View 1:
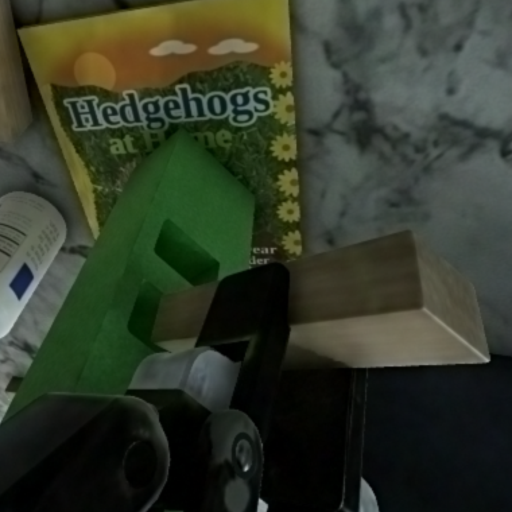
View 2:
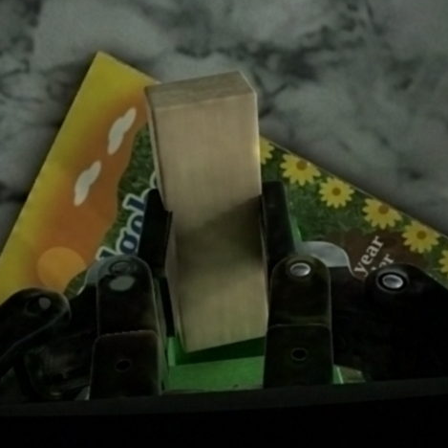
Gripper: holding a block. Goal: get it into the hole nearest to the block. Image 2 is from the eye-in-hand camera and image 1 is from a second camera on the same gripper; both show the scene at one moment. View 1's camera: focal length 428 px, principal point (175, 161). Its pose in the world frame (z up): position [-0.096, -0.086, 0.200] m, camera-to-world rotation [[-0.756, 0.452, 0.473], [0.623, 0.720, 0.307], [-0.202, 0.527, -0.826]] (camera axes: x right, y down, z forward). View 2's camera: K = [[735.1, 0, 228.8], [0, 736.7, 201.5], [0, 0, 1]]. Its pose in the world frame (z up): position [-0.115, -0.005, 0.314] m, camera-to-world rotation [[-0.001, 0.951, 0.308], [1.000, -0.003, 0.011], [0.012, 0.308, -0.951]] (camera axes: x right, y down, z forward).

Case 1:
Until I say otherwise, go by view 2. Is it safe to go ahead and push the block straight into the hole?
No. Tilt the block's back end 13.7° farther from the camera, pivoting on its leading end. Twist it 10.6° clockwise, as seen from its back end. Shift the block 0.3 cm farther from the camera. Then slide it straight in.
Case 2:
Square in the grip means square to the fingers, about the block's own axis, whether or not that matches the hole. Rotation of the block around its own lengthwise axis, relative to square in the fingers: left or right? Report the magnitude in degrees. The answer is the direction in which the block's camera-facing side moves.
right, 11.6°
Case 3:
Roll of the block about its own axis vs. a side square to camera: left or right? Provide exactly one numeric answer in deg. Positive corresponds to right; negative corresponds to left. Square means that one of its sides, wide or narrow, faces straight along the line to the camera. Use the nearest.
7.4
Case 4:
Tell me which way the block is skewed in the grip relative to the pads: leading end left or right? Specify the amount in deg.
right, 1.2°
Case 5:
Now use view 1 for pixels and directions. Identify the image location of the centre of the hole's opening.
(171, 330)
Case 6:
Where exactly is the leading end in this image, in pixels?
(185, 334)
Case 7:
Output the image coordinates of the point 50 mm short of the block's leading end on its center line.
(326, 310)
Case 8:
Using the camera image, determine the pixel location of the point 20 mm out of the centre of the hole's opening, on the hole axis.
(216, 307)
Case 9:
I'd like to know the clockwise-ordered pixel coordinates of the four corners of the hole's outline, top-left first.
(143, 277), (209, 330), (200, 387), (125, 330)
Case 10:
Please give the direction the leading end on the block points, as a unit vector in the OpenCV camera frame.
[-0.63, 0.38, 0.68]
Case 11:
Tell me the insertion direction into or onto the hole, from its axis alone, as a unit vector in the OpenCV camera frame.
[-0.67, 0.54, 0.51]
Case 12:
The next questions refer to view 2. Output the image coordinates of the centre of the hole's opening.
(219, 343)
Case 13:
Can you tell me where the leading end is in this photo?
(222, 329)
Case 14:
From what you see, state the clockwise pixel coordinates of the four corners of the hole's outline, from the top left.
(170, 333), (268, 321), (273, 354), (165, 367)
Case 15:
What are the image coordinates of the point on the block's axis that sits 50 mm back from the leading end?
(203, 183)
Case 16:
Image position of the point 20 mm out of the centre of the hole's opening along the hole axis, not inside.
(210, 282)
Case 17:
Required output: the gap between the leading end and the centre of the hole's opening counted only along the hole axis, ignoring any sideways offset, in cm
0.6 cm
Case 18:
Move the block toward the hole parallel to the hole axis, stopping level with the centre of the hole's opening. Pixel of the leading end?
(224, 347)
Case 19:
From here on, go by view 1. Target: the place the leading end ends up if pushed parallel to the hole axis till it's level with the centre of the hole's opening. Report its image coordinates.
(172, 340)
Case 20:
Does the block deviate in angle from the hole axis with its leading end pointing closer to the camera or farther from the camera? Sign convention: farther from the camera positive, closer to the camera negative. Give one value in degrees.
9.5
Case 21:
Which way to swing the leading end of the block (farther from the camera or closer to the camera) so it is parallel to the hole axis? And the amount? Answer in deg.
closer, 9.5°
